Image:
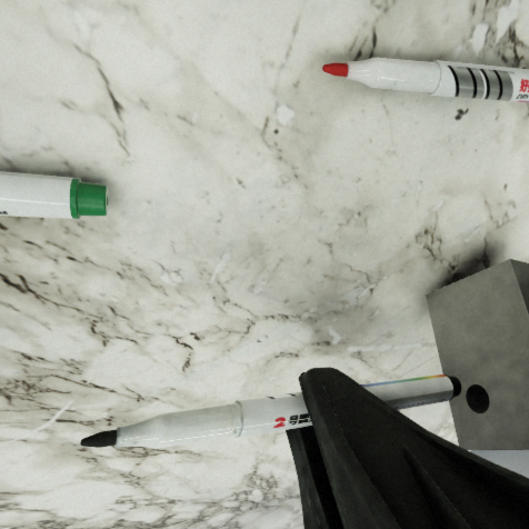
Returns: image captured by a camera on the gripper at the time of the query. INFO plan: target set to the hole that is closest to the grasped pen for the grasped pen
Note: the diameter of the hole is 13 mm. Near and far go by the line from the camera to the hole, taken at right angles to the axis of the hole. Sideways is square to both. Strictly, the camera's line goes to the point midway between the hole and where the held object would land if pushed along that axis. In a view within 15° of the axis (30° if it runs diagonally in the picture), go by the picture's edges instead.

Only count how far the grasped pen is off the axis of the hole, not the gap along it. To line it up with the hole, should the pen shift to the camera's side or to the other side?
the other side

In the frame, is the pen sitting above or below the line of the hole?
Above
